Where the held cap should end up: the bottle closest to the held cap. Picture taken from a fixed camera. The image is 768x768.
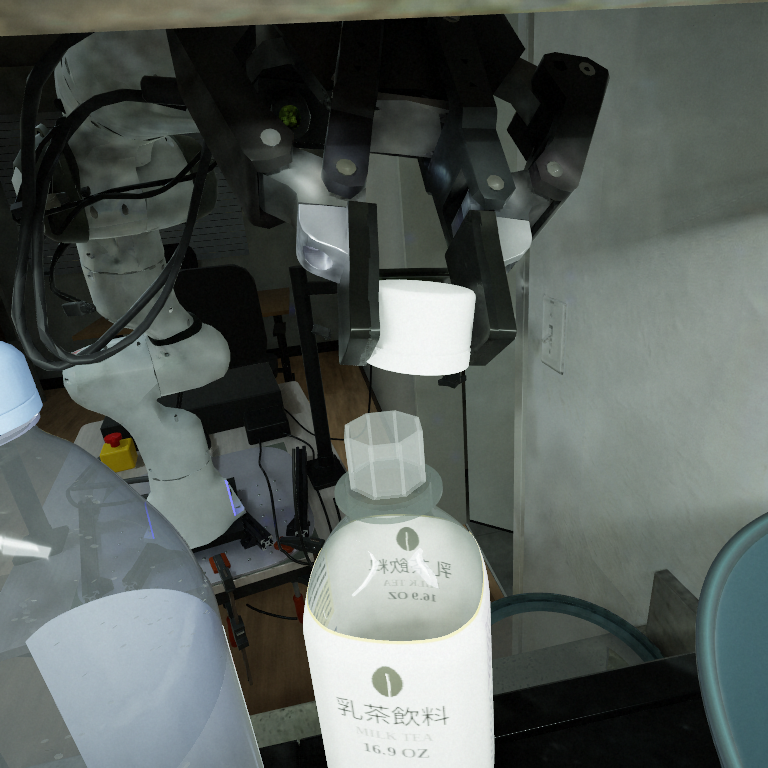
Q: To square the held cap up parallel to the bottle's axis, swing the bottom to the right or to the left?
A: Right
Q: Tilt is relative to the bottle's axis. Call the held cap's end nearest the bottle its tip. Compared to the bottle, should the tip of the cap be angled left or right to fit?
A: Right.
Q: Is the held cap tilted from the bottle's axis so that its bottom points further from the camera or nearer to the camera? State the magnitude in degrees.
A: 4° nearer
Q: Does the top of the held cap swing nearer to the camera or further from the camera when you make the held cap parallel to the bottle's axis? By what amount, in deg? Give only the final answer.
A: 4° nearer
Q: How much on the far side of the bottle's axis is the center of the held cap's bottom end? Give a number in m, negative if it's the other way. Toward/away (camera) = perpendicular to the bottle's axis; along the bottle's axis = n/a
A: -0.0004
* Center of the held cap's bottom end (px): [414, 359]
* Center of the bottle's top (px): [382, 427]
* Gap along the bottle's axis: 0.0202 m
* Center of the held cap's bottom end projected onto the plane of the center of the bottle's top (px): [419, 425]
